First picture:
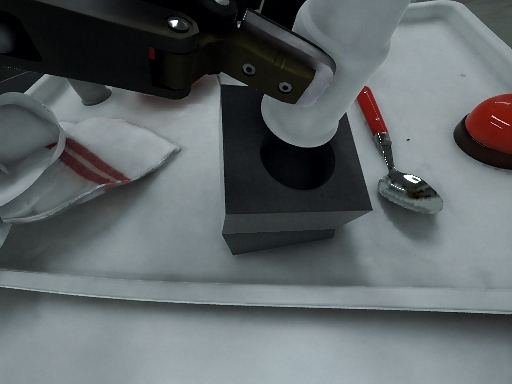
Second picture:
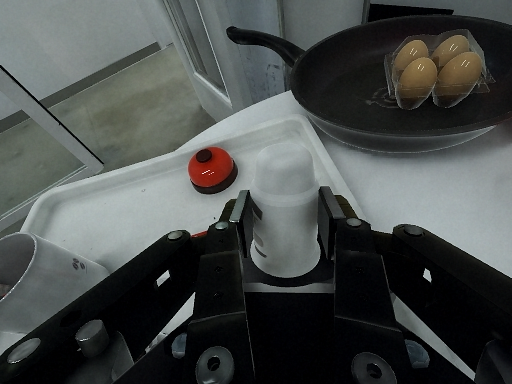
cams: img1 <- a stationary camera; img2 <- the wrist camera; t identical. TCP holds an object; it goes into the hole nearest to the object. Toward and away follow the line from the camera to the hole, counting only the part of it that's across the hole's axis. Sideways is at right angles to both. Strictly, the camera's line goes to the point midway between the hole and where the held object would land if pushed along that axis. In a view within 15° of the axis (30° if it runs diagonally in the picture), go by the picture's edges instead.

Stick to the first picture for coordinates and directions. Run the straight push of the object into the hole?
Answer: No. Move the object 10.7 mm right and 16.2 mm towards the camera. Then push it straight in.
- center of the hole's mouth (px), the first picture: x=298, y=153
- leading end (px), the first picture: x=300, y=113
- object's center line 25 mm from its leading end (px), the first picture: x=318, y=78
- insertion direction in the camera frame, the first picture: [-0.17, 0.38, 0.91]
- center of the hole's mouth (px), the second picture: x=309, y=254
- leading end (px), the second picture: x=284, y=249
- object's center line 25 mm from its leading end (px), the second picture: x=284, y=219
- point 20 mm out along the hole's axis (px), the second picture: x=311, y=233
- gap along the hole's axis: 12.4 mm
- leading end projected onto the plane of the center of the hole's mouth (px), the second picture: x=284, y=262
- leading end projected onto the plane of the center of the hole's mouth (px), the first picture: x=293, y=126
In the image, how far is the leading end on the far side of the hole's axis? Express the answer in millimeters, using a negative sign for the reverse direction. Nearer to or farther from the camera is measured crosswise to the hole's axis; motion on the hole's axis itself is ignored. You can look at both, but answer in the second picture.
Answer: -9.7
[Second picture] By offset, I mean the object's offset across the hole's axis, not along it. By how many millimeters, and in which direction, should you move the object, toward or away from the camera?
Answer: 9.7 mm away from the camera
